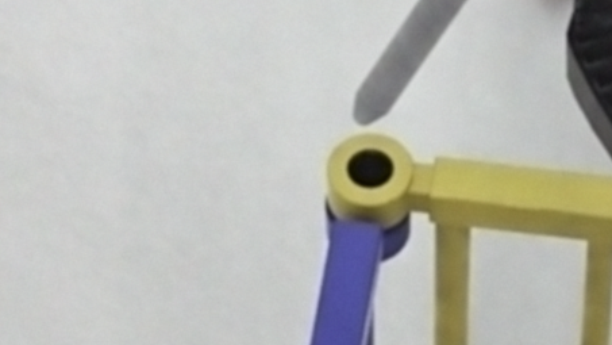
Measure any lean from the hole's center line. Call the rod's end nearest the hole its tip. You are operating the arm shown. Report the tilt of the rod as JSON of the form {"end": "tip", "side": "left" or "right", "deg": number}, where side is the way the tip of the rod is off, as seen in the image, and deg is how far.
{"end": "tip", "side": "left", "deg": 19.8}
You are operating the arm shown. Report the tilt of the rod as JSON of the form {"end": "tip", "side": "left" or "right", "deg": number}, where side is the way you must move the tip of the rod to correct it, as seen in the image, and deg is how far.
{"end": "tip", "side": "right", "deg": 19.8}
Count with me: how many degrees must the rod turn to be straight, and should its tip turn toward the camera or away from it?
3.3 degrees, toward the camera.
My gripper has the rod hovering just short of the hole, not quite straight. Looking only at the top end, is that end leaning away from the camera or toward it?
Toward the camera.
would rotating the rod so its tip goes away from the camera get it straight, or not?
no
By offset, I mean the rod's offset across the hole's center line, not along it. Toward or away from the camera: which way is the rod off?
Toward the camera
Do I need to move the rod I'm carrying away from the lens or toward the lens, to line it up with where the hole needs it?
I need to move it away from the lens.
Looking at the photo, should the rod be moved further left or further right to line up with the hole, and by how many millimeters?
Further right, 1 mm
